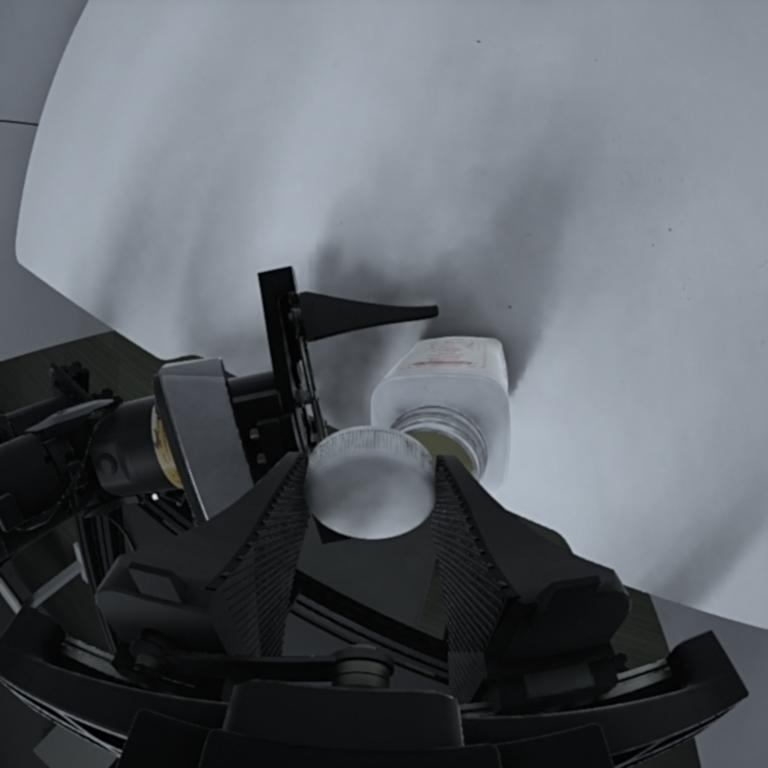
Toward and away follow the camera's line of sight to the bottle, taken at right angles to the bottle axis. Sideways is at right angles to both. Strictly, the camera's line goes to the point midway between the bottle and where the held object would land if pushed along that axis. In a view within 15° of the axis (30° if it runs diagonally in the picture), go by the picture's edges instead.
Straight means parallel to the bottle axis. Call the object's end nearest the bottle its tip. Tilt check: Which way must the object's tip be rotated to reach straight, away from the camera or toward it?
The tip must be rotated 9° away from the camera.
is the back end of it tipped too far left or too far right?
right
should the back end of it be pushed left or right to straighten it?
left
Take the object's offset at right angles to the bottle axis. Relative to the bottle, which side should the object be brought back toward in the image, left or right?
Right
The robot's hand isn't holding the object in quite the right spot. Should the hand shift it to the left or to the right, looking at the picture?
It should shift it to the right.
